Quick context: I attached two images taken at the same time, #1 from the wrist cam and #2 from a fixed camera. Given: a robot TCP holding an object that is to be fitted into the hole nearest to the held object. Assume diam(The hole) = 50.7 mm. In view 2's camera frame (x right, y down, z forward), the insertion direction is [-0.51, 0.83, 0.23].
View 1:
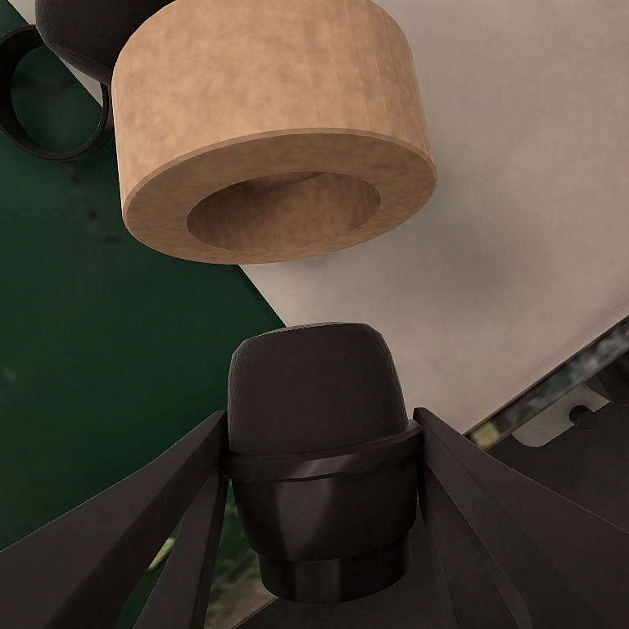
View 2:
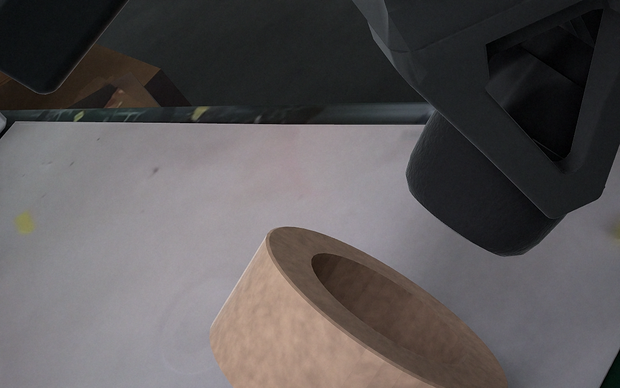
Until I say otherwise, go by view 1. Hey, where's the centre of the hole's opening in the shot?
[285, 219]
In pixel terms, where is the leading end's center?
[305, 326]
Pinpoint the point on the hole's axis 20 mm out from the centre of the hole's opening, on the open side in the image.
[296, 292]
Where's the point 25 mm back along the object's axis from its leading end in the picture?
[317, 422]
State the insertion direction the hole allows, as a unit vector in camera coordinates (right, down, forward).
[-0.15, -0.98, 0.15]
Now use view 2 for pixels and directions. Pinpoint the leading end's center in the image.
[454, 226]
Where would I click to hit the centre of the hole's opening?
[388, 306]
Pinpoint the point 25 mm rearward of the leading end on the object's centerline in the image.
[507, 151]
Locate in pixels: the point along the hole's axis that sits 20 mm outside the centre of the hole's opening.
[427, 248]
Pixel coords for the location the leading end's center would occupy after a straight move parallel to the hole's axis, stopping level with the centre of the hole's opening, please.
[398, 309]
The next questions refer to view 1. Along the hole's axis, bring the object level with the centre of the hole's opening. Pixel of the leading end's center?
[289, 224]
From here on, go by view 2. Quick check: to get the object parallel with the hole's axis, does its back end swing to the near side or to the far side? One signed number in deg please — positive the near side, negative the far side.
0
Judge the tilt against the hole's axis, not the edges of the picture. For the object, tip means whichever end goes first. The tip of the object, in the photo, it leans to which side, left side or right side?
left
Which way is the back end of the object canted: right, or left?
It's canted right.
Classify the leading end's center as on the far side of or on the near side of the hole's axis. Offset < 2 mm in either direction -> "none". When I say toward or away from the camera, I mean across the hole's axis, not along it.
far side
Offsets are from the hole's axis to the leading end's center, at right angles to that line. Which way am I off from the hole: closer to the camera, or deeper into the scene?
Deeper into the scene.
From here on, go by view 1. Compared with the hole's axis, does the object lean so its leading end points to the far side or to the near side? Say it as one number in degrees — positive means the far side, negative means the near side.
-1
